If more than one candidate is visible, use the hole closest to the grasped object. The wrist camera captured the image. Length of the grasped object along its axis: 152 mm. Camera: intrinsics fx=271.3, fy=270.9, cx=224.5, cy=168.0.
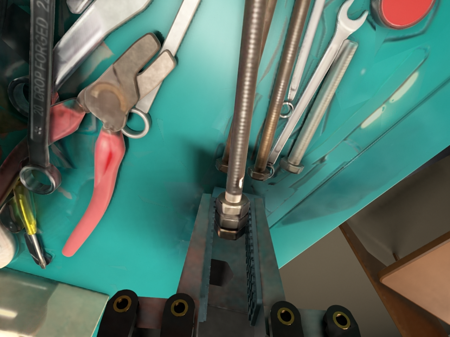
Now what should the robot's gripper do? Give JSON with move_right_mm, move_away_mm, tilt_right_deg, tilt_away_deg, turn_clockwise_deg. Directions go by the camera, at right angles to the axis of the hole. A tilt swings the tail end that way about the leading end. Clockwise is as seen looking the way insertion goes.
{"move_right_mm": -1.4, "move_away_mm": -10.6, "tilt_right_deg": 6, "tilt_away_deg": -3, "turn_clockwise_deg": 0}
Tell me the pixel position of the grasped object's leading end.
(229, 230)
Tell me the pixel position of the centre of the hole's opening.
(216, 272)
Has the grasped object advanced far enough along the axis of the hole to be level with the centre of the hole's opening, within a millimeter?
No
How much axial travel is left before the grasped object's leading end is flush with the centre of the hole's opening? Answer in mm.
24.3 mm
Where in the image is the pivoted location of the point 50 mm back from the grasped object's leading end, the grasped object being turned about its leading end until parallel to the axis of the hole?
(247, 157)
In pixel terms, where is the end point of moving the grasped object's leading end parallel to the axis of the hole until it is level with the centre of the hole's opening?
(222, 259)
